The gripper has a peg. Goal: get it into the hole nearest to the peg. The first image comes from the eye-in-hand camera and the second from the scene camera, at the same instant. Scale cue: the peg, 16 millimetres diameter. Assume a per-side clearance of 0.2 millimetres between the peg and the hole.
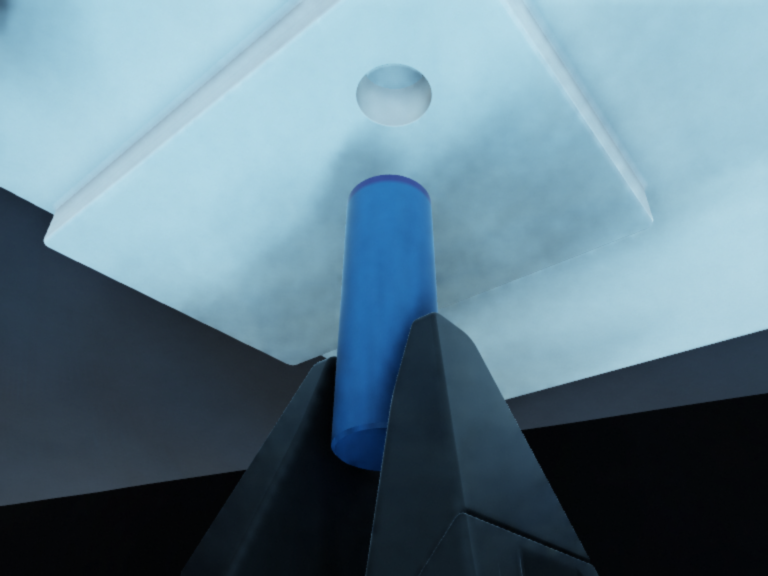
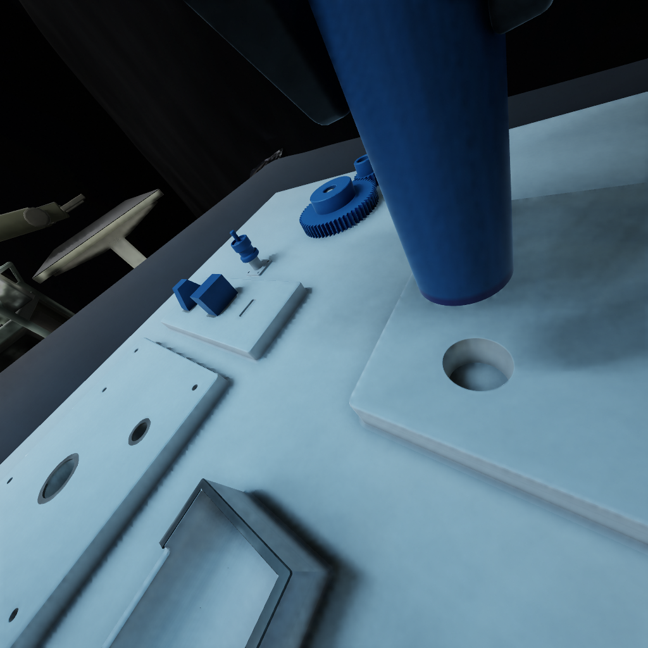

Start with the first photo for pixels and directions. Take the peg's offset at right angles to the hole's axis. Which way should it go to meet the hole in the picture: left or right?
Right
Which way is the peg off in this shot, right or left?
It's off to the left.
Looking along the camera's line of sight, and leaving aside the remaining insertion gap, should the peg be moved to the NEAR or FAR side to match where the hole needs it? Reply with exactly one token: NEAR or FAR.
FAR
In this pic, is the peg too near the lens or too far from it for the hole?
Too near
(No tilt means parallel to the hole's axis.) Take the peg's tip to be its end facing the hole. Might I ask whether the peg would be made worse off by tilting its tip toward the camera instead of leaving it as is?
No
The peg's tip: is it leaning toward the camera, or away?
away
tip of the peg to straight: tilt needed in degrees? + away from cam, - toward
-5°
